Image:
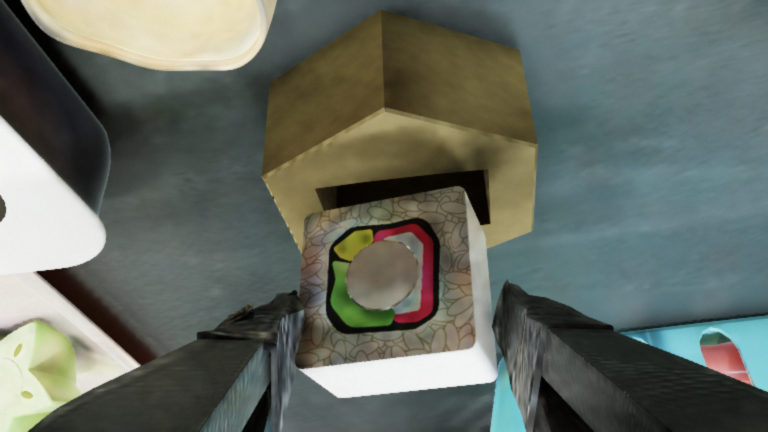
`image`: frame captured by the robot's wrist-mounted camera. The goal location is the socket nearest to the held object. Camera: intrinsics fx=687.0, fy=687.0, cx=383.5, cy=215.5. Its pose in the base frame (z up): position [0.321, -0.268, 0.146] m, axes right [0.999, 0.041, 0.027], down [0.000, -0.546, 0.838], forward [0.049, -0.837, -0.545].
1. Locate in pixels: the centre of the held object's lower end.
(396, 222)
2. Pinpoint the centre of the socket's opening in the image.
(406, 207)
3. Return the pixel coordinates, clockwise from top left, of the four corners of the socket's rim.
(314, 187), (488, 168), (490, 224), (336, 240)
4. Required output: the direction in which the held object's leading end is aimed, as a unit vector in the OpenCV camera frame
[0.00, -0.86, 0.52]
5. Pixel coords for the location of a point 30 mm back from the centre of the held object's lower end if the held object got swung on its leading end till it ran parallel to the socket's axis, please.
(401, 345)
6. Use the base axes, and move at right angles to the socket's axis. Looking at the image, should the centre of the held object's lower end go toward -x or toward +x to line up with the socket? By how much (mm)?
+x, 2.5 mm
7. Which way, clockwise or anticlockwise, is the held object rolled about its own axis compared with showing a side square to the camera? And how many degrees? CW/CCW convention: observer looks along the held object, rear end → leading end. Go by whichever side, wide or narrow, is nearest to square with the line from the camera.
anticlockwise, 18°
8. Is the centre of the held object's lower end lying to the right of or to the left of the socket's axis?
left
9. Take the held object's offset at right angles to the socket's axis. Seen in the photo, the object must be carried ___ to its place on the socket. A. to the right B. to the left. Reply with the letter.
A
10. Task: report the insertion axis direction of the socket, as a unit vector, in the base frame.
[0.00, 0.00, -1.00]
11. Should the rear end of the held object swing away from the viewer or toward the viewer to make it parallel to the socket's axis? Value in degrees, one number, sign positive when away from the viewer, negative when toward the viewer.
-2
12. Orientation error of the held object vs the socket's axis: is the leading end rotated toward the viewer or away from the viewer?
toward
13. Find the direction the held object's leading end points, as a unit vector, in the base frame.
[0.02, 0.03, -1.00]
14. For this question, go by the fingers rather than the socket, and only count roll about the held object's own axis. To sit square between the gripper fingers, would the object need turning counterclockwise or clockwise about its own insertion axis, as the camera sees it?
Clockwise
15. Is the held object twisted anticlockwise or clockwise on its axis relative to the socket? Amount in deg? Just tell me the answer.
anticlockwise, 10°
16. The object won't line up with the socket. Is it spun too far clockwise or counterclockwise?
It's spun 10° too far counterclockwise.
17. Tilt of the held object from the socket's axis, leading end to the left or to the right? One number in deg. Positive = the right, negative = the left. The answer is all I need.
1
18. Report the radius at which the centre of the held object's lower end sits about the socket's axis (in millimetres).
2.5 mm
